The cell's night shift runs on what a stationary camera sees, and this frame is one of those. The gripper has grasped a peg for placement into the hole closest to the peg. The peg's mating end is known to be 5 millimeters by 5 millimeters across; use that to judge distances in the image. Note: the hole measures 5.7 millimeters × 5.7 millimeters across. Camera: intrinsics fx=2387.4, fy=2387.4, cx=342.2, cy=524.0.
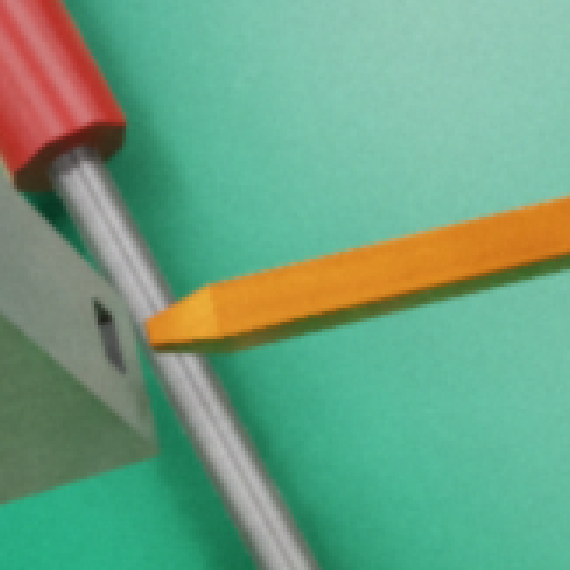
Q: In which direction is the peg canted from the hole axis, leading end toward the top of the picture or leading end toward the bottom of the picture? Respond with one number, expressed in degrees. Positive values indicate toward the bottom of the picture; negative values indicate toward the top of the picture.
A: -4
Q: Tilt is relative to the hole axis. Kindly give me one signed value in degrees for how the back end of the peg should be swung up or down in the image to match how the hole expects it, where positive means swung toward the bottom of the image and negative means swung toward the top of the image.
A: -4°
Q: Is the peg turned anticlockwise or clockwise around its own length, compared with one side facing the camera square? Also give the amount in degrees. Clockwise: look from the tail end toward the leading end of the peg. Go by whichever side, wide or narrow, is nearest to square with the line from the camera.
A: Can't tell exactly from this view: probably between 36° clockwise and 8° clockwise. A closer look or another angle would help.
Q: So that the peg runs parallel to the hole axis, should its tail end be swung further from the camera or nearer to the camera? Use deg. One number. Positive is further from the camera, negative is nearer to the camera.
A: -8
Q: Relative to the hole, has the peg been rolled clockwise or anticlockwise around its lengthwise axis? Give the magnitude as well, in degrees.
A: Can't tell exactly from this view: somewhere between 14° clockwise and 14° anticlockwise. I'd look again from closer, or from another side.
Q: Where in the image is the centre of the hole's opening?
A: [109, 337]
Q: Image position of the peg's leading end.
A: [148, 337]
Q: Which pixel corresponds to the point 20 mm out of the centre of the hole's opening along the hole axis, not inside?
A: [335, 264]
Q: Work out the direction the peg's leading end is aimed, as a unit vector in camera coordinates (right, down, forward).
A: [-0.97, 0.24, 0.01]
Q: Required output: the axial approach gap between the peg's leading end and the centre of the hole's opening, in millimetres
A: 2.8 mm
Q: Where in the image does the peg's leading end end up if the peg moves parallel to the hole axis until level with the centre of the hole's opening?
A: [117, 346]
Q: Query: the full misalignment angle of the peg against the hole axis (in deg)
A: 9°
